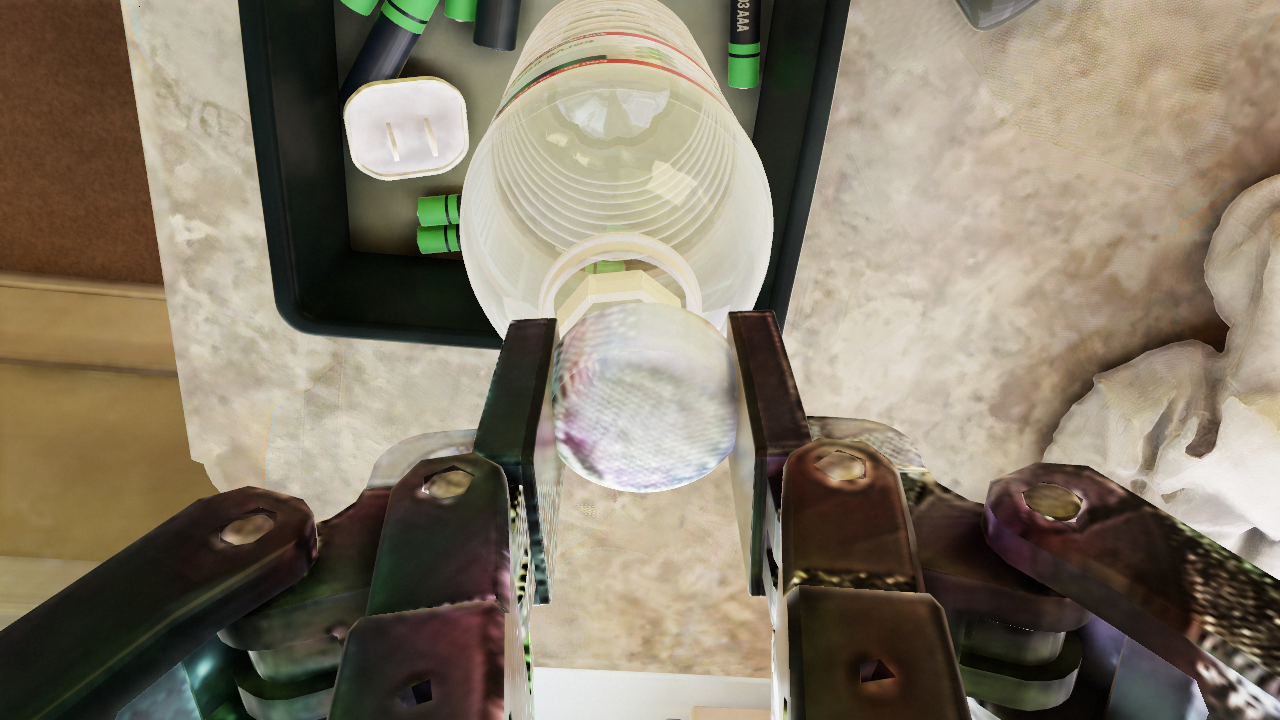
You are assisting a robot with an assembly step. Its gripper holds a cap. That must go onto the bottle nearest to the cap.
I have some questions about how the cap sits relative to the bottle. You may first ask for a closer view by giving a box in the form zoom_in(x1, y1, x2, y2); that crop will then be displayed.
zoom_in(460, 190, 850, 580)
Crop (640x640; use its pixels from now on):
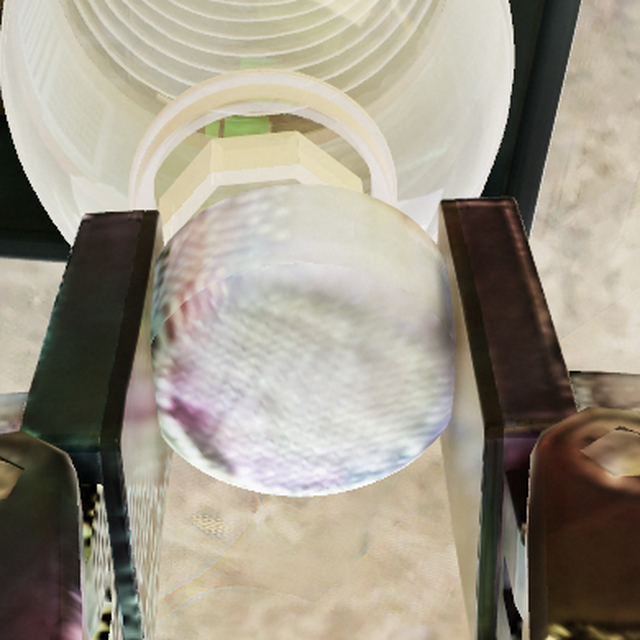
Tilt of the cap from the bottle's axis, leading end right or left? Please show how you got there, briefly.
Leading end at (300, 308)
10 mm back along its center line: (302, 388)
If it were straight, that would be at (305, 371)
The difference has a component of 3.7 px left
At about 12.39 px/mm, that's 3.7 / 12.39 = 0.3 mm
Its rear end leans asin(0.3 / 10) = 2° that way, so its leading end points right
Answer: Right
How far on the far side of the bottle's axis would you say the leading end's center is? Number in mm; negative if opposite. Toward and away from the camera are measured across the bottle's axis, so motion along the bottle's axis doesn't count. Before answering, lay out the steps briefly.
Leading end at (300, 308), bottle at (265, 262)
Gap along the axis ≈ 14.7 mm
Pushed straight on, it lands at (294, 230)
Its miss has a component of 31.0 px closer to the camera
Scale that way ≈ 9.23 px/mm
Offset = 31.0 / 9.23 = 3.4 mm
Answer: -3.4
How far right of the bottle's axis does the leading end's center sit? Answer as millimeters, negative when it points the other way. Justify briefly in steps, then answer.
Leading end at (300, 308), bottle at (265, 262)
Gap along the axis ≈ 14.7 mm
Pushed straight on, it lands at (294, 230)
Its miss has a component of 30.2 px right
Scale that way ≈ 10.47 px/mm
Offset = 30.2 / 10.47 = 2.9 mm
Answer: 2.9
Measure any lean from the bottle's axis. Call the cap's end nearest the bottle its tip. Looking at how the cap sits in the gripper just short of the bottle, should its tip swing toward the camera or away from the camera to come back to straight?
Its tip should swing 10° away from the camera.
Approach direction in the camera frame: [-0.04, -0.49, 0.87]
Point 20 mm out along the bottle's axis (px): (270, 377)
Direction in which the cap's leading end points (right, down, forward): [-0.01, -0.63, 0.78]
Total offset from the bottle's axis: 4.4 mm
